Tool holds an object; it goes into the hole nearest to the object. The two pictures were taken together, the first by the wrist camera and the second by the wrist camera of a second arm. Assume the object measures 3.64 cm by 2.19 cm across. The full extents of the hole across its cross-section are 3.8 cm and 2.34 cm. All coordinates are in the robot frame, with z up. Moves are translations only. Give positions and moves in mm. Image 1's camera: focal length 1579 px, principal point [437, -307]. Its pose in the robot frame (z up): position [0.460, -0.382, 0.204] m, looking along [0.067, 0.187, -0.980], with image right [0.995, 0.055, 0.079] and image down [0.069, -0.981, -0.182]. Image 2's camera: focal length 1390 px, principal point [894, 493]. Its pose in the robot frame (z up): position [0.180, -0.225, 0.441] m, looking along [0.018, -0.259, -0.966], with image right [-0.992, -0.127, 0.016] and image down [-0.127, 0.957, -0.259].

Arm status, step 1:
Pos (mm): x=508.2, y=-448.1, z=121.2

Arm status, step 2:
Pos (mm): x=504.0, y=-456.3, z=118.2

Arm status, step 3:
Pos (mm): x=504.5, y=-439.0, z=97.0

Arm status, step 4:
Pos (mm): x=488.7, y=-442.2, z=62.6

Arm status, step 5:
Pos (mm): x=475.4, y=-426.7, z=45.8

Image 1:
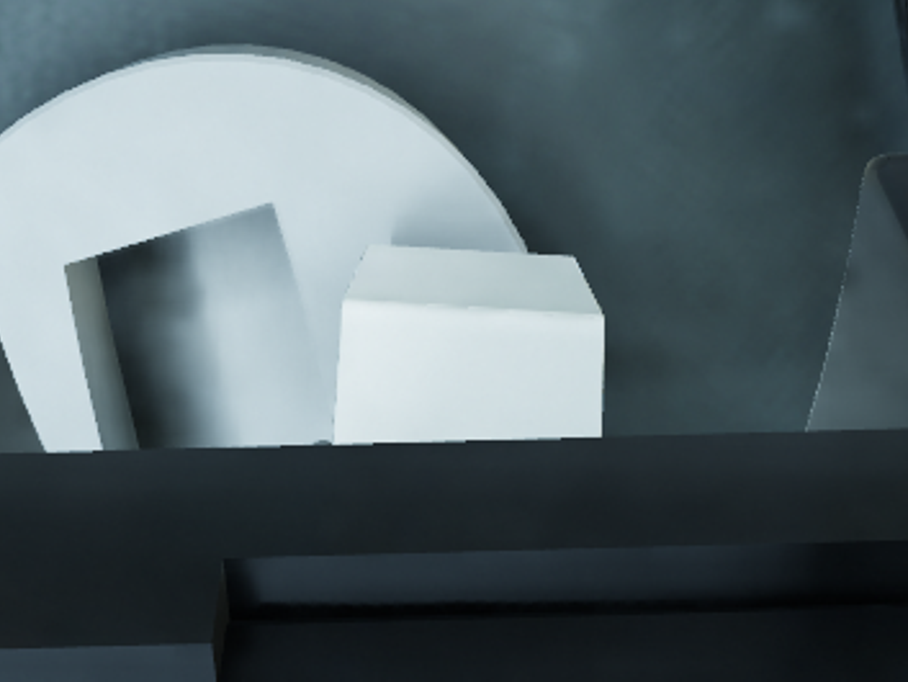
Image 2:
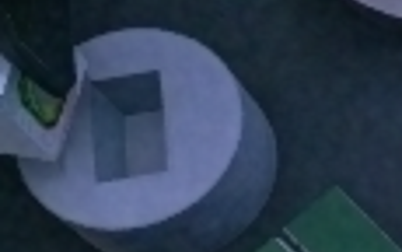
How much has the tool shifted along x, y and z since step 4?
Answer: x=-13.3, y=15.5, z=-16.8
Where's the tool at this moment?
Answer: x=475.4, y=-426.7, z=45.8
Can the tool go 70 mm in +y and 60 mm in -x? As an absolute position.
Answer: x=415.4, y=-356.7, z=45.8
